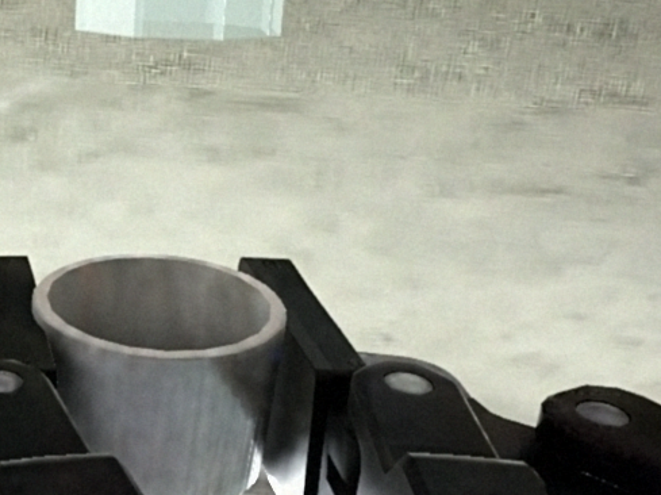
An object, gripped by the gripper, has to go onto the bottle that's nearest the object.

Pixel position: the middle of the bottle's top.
[175, 29]

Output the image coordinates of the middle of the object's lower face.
[158, 298]

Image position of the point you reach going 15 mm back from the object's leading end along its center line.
[148, 401]

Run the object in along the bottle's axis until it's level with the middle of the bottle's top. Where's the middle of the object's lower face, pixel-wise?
[175, 36]

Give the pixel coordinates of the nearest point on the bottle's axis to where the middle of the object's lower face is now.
[159, 276]

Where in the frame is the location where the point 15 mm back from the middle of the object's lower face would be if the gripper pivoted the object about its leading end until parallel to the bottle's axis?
[151, 407]

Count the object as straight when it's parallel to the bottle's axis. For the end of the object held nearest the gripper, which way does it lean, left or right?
left

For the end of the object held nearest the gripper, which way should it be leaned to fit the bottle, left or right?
right

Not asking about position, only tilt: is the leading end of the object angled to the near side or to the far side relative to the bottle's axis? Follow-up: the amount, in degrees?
7° to the near side

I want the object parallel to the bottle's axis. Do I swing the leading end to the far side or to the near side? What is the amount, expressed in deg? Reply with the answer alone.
7° to the far side

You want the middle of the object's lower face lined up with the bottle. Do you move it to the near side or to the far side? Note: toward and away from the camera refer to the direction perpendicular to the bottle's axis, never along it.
Far side

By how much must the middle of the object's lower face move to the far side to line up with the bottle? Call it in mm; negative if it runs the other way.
10
